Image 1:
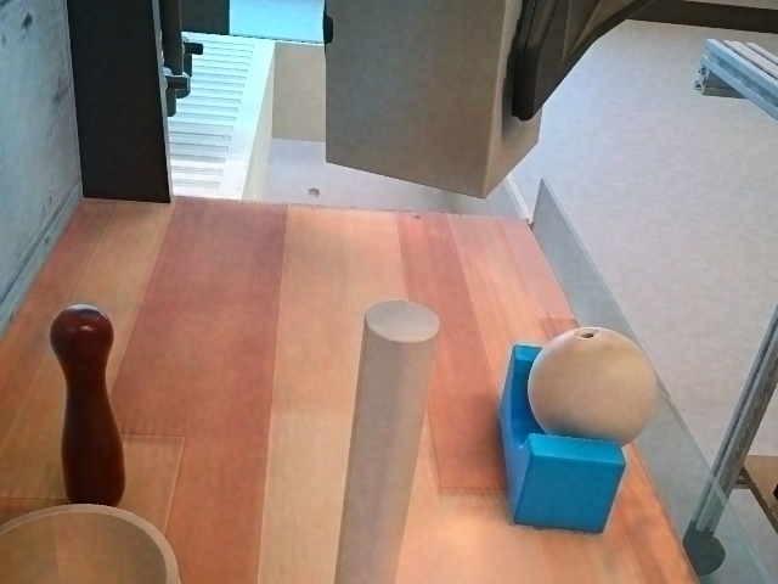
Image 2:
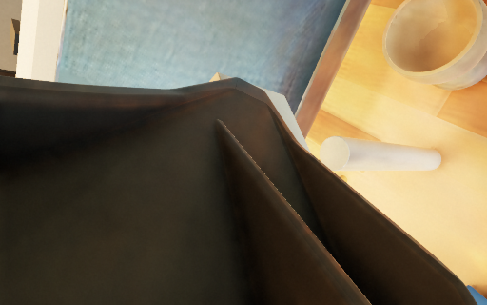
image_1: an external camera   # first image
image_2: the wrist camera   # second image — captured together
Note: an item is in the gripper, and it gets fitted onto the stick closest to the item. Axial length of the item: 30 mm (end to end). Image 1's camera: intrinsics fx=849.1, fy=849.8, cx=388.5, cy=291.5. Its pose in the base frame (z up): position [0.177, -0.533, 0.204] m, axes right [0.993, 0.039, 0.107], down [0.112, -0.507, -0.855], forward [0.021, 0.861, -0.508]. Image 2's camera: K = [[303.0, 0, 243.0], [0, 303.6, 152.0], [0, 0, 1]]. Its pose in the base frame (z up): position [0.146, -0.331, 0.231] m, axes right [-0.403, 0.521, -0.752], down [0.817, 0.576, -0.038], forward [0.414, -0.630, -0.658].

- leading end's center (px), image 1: (435, 153)
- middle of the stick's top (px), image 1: (402, 319)
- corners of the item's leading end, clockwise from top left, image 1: (323, 163), (394, 114), (538, 144), (485, 201)
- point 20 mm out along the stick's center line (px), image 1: (415, 227)
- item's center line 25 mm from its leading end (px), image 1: (446, 3)
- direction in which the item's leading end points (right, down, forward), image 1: [-0.04, 0.85, 0.52]
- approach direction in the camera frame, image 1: [-0.11, 0.85, 0.51]
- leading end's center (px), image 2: (270, 149)
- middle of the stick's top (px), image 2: (333, 153)
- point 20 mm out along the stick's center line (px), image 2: (304, 151)
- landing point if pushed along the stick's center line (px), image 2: (327, 152)
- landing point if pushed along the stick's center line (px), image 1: (410, 327)
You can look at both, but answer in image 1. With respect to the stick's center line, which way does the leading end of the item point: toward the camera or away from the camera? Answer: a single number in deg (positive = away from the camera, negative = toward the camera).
+1
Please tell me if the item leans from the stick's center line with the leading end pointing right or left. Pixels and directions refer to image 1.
right
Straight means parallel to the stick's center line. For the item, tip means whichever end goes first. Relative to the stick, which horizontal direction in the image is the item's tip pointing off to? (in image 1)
Right
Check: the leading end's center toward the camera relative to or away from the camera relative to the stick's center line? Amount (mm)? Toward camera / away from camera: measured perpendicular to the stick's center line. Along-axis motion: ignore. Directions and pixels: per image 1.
toward, 2.4 mm
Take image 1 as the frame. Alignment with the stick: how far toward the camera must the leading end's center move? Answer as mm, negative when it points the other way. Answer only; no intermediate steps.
-2.4
